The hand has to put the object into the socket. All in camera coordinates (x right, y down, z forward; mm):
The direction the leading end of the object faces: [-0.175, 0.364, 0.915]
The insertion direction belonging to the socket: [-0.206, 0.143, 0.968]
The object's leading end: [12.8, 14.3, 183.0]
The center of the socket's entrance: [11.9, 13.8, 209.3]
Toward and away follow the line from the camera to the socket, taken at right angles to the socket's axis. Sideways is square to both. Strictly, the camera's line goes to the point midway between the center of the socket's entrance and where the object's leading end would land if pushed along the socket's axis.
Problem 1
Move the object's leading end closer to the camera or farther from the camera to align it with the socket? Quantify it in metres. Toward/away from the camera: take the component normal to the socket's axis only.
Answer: Farther, 0.0055 m
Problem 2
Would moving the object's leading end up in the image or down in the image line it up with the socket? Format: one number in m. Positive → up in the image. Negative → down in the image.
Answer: 0.0029
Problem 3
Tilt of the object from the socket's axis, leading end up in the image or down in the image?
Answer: Down
